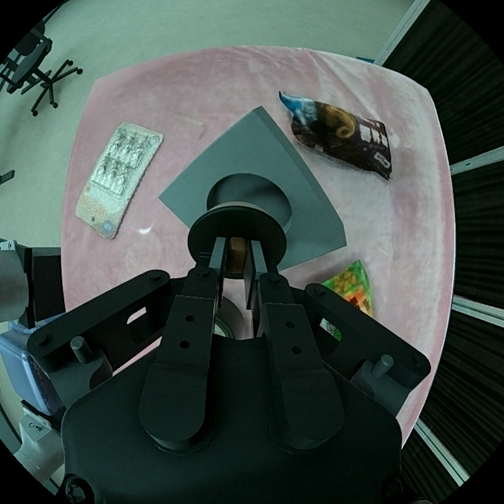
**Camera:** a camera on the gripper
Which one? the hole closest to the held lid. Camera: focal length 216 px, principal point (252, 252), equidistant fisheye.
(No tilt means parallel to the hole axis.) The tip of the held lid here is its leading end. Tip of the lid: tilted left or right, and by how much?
Left by 13°
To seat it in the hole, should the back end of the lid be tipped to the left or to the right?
left
